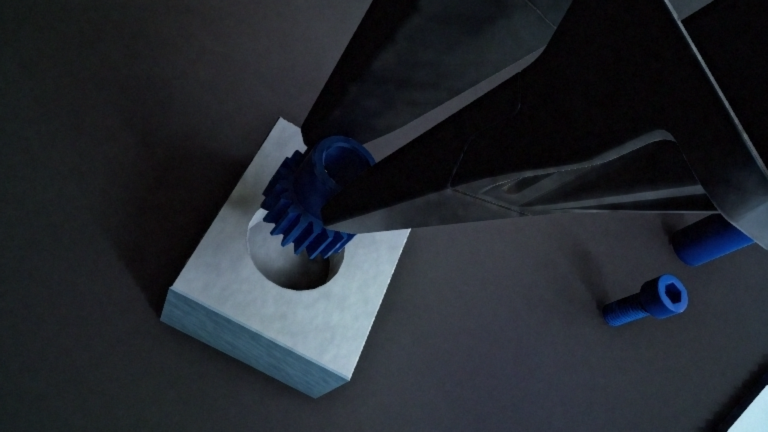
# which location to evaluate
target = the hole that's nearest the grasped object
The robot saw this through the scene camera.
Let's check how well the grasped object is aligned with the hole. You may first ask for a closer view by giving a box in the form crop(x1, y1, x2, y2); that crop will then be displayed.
crop(190, 120, 370, 300)
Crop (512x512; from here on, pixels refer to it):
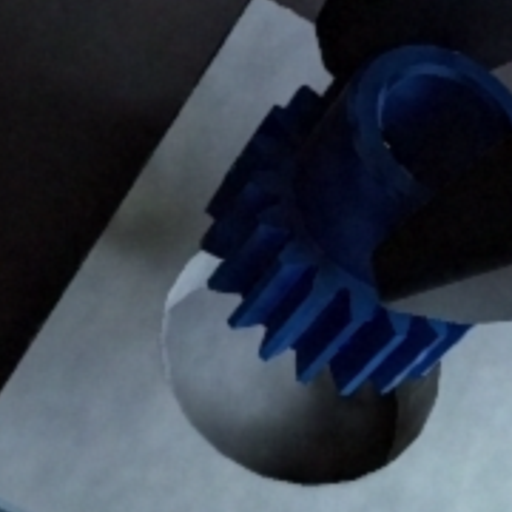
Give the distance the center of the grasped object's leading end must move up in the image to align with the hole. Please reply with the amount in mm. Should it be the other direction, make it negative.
-0.8
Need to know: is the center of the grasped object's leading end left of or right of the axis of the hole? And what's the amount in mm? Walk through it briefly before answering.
Lower end at x=335, y=267, hole at x=305, y=348
Gap along the axis ≈ 14.7 mm
Pushed straight in, it lands at x=287, y=336
Its miss has a component of 18.7 px left
Scale that way ≈ 11.33 px/mm
Offset = 18.7 / 11.33 = 1.7 mm
So: Left, 1.7 mm
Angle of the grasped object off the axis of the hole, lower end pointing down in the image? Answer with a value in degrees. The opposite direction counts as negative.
+5
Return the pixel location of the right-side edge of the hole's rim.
x=440, y=370
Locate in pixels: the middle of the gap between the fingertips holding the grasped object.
x=399, y=196
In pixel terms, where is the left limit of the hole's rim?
x=161, y=325
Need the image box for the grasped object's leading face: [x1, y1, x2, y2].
[199, 146, 459, 394]
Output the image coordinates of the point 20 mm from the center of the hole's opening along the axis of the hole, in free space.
x=374, y=252
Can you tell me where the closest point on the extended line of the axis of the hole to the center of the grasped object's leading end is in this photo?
x=354, y=279
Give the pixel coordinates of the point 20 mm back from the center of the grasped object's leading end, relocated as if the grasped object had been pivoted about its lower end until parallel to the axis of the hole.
x=415, y=149
